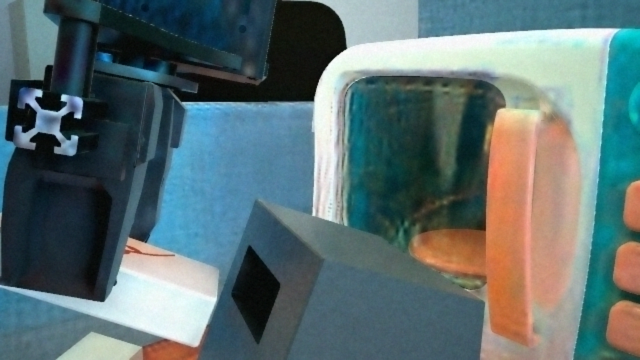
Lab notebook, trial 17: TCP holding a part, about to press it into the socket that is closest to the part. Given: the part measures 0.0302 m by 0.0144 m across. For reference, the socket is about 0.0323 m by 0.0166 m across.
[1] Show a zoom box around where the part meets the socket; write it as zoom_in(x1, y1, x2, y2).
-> zoom_in(120, 130, 350, 360)
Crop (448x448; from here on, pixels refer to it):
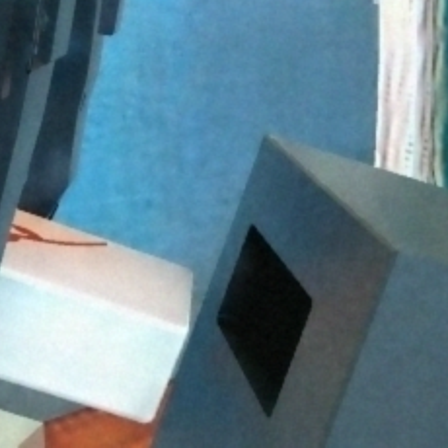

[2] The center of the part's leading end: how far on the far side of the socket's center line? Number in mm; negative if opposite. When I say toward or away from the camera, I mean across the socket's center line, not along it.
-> +13.7

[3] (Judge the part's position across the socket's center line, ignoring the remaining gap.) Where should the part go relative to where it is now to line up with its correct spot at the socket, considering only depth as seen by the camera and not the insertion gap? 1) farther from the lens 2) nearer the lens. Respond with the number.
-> 2

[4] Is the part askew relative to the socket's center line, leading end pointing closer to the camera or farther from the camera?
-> Closer

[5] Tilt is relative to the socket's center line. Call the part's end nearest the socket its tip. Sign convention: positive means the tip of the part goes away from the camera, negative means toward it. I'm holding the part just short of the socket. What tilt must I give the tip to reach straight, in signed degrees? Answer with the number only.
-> 12

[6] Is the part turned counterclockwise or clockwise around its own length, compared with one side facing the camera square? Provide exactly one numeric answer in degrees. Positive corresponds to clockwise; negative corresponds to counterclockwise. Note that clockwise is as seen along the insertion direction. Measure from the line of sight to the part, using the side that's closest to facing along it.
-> +19

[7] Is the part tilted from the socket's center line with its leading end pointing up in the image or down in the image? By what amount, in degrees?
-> 6° down

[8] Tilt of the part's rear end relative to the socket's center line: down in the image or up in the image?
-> Up

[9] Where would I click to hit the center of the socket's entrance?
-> [259, 311]

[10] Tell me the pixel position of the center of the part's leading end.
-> [175, 340]

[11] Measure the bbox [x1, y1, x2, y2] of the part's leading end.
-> [151, 268, 195, 428]

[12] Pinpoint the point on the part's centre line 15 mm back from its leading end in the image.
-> [77, 308]

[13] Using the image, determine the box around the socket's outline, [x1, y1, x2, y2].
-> [215, 221, 314, 421]

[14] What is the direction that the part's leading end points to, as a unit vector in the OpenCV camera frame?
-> [0.91, 0.36, 0.20]

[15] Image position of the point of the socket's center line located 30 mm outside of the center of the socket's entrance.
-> [46, 263]

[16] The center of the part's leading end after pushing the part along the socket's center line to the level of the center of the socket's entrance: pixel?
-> [217, 349]

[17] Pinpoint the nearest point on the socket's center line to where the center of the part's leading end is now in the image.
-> [215, 301]
